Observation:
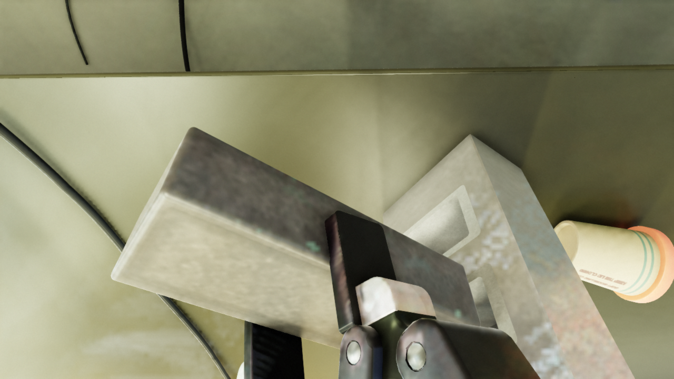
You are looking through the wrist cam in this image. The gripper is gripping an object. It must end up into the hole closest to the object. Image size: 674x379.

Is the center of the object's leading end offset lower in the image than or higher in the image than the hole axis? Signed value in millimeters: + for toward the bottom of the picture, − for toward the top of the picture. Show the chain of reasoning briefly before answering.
Leading end at (429, 316), hole at (446, 329)
Gap along the axis ≈ 11.7 mm
Pushed straight in, it lands at (448, 325)
Its miss has a component of 4.7 px toward the top of the picture
Scale that way ≈ 2.23 px/mm
Offset = 4.7 / 2.23 = 2.1 mm
Answer: -2.1
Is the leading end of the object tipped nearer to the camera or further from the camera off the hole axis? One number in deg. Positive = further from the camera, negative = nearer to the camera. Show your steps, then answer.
If it were straight, the object would be seen about 50° from end-on
It's seen about 45° from end-on
Its rear end leans 50 - 45 = 5° nearer to the camera, so its leading end points further from the camera
Answer: 5
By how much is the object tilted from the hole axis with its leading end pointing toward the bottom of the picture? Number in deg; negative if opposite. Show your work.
Leading end at (429, 316)
50 mm back along its center line: (341, 281)
If it were straight, that would be at (336, 276)
The difference has a component of 3.0 px toward the bottom of the picture
At about 2.57 px/mm, that's 3.0 / 2.57 = 1.2 mm
Its rear end leans asin(1.2 / 50) = 1° that way, so its leading end points toward the top of the picture
Answer: -1
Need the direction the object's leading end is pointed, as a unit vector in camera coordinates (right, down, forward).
[0.80, 0.43, 0.43]
